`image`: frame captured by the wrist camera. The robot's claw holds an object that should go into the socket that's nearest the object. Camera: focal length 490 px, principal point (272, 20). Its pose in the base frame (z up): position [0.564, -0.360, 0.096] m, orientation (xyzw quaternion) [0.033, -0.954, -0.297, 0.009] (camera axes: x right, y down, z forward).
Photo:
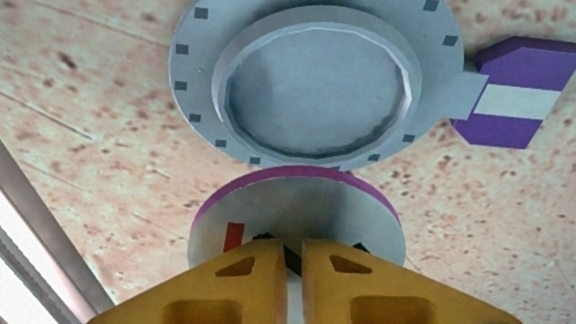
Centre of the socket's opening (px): (317, 103)
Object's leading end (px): (295, 243)
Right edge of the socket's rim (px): (409, 97)
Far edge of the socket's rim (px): (319, 163)
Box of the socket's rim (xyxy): [227, 31, 408, 162]
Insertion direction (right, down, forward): [0.00, -0.57, 0.82]
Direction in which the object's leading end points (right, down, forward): [0.00, -0.45, 0.89]
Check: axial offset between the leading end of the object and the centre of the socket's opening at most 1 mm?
No
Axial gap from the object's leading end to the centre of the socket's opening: 30.8 mm
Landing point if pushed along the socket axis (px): (290, 123)
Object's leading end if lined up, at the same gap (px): (329, 223)
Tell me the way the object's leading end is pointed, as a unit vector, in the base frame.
[-0.01, 0.14, -0.99]
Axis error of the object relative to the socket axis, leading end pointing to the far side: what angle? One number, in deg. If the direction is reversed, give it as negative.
7.9
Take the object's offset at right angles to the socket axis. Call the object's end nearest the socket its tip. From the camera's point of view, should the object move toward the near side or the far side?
Toward the near side.
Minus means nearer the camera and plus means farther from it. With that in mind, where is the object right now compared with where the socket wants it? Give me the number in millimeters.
+6.1 mm
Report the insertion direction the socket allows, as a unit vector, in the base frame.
[0.00, 0.00, -1.00]
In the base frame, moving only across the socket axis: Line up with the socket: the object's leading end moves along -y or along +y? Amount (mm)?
7.0 mm -y
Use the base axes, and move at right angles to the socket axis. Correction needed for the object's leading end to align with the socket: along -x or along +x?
-x
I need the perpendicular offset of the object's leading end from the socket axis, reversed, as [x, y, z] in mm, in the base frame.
[-5.5, -7.0, 0.0]
